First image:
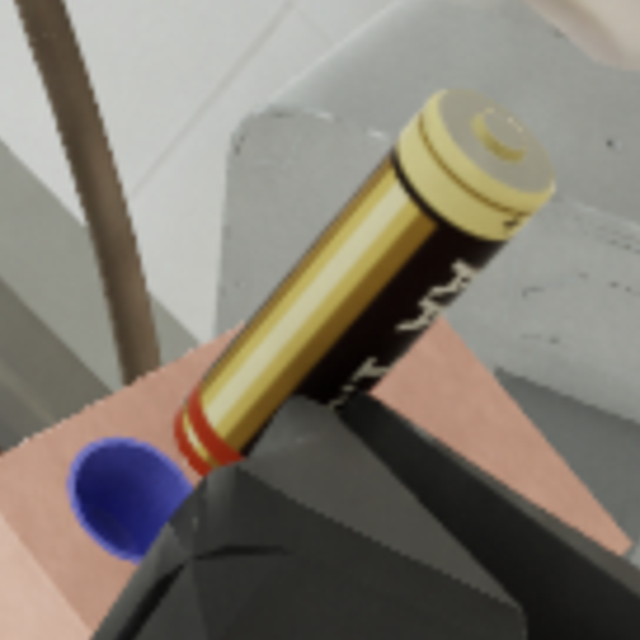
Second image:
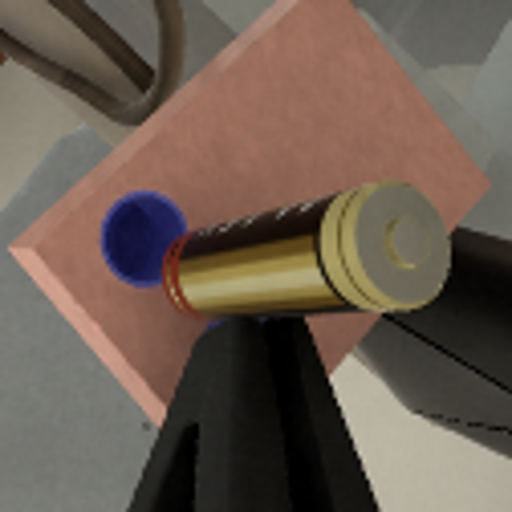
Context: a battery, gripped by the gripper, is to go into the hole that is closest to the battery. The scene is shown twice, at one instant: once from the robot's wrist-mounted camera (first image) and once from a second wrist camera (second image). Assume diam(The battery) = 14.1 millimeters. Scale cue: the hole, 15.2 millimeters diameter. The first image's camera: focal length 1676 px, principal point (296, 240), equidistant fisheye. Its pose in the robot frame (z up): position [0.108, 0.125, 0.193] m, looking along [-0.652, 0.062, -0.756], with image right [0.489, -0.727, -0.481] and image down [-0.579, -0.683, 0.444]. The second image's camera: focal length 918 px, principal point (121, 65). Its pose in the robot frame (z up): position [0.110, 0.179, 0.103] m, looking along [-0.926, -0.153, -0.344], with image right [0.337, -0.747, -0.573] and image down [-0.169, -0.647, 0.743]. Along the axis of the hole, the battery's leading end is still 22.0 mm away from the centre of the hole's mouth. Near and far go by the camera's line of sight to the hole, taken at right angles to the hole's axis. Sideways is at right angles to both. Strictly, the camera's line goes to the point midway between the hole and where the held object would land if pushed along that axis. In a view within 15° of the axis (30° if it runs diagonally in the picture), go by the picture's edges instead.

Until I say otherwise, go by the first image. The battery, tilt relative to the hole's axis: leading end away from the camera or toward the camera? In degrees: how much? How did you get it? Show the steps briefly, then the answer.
Leading end at (226, 449)
50 mm back along its center line: (504, 130)
If it were straight, that would be at (490, 165)
The difference has a component of 39.0 px away from the camera
At about 6.23 px/mm, that's 39.0 / 6.23 = 6.3 mm
Its rear end leans asin(6.3 / 50) = 7° that way, so its leading end points toward the camera
Answer: 7° toward
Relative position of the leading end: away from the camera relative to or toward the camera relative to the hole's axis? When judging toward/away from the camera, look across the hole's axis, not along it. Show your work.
The first image: leading end at (226, 449), hole at (134, 499)
The second image: leading end at (200, 275), hole at (145, 238)
Let g be the gap along the axis, d the offset away from the first image's camera, and s the offset to the right in the first image
s ≈ 3.9 mm
In the first image it looks 10.6 mm out along the axis: 0.63 g + 0.78 d - 0.01 s = 10.6
In the second image it looks 5.6 mm across the axis (down is positive): -0.82 d + 0.58 s = 5.6
Solving: g = 21.9 mm, d = -4.1 mm
Answer: Toward
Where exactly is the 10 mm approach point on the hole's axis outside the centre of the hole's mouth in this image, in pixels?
(171, 458)
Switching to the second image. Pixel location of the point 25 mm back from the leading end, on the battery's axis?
(286, 261)
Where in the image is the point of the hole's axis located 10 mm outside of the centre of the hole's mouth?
(166, 238)
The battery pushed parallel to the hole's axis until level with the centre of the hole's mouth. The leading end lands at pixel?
(149, 270)
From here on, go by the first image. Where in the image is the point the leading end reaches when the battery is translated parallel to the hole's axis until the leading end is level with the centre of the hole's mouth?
(140, 542)
